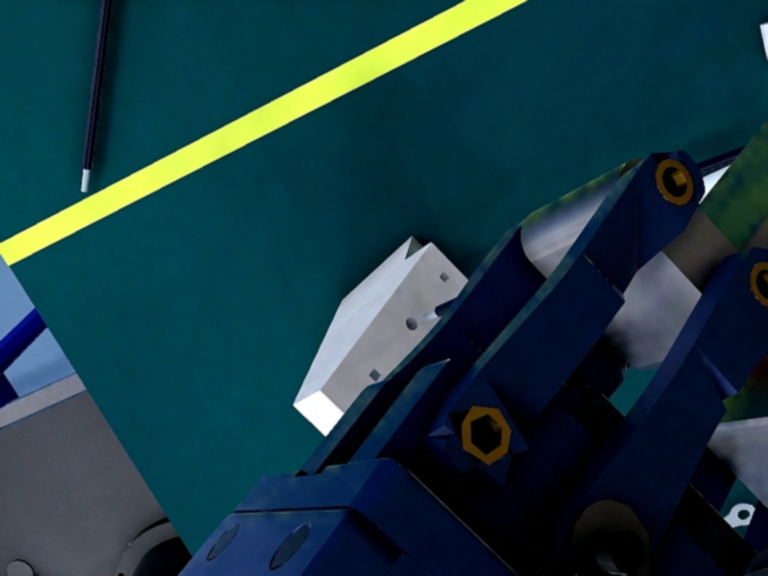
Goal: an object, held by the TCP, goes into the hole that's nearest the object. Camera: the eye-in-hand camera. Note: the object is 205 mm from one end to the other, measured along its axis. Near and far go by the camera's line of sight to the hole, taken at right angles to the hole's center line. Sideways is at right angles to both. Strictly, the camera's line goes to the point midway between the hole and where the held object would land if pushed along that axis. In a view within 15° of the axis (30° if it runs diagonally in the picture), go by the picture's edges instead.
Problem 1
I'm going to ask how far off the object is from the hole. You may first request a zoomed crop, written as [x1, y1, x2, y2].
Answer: [380, 260, 480, 360]
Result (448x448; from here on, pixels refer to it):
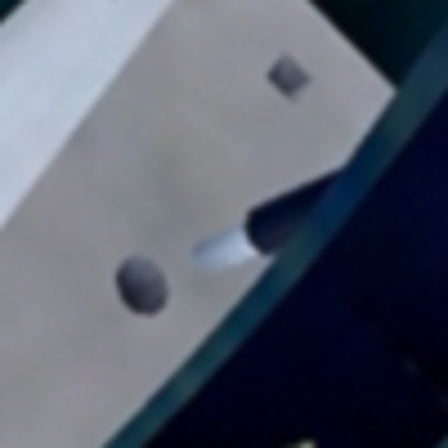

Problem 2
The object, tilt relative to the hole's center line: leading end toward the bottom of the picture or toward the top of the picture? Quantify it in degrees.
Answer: Up, 3 degrees

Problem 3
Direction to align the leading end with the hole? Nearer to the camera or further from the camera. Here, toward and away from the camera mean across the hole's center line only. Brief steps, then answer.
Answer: Leading end at (204, 258), hole at (142, 286)
Gap along the axis ≈ 2.5 mm
Pushed straight in, it lands at (186, 268)
Its miss has a component of 47.0 px further from the camera
Scale that way ≈ 10.03 px/mm
Offset = 47.0 / 10.03 = 4.7 mm
Final answer: Nearer

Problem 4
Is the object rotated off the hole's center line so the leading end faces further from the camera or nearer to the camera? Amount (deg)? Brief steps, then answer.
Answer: If it were straight, the object would be seen about 41° from end-on
It's seen about 31° from end-on
Its tail end leans 41 - 31 = 10° nearer to the camera, so its leading end points further from the camera
Final answer: Further, 10 degrees

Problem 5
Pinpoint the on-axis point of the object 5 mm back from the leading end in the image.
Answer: (236, 244)

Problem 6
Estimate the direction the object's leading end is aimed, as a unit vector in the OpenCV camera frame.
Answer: [-0.43, 0.23, 0.87]

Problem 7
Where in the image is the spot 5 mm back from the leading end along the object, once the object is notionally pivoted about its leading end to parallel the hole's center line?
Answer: (242, 236)
